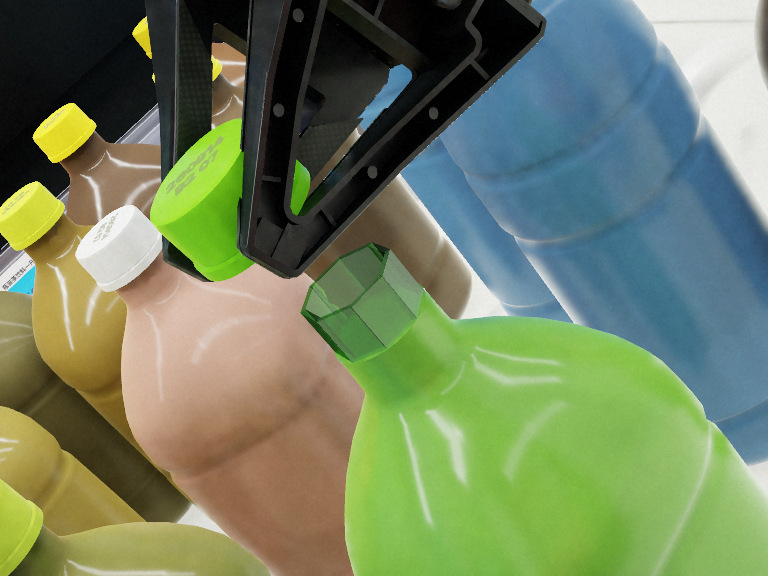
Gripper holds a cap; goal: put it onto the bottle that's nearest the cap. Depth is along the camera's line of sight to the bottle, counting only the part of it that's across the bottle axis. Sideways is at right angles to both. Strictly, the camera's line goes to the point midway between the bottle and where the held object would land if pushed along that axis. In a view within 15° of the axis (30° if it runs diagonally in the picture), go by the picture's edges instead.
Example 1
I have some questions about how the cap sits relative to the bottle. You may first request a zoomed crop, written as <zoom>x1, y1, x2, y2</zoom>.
<zoom>200, 140, 570, 510</zoom>
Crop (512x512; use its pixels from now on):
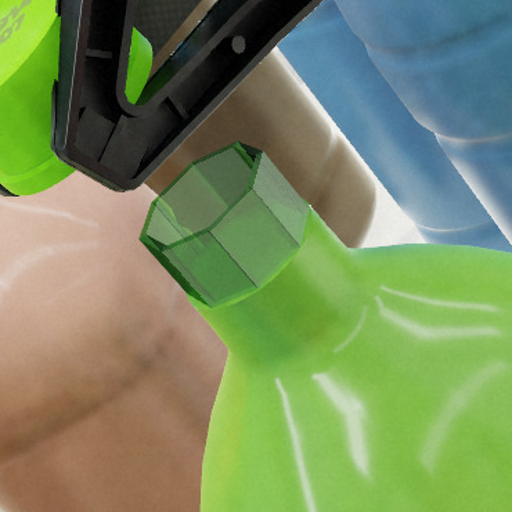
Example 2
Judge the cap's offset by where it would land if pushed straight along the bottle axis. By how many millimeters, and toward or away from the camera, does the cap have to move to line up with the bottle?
3.6 mm away from the camera.
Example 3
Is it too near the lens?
Yes
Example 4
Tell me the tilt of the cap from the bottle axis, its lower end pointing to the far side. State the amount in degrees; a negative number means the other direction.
1
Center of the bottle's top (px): (200, 195)
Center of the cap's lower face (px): (77, 114)
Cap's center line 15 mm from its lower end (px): (9, 53)
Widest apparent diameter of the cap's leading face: 204 px
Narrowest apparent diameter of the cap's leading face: 76 px
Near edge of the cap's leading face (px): (103, 145)
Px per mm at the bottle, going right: 6.0
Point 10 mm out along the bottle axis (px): (165, 153)
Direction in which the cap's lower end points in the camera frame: [0.65, 0.60, 0.47]
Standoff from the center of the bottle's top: 26.6 mm
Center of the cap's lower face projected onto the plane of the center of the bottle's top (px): (176, 228)
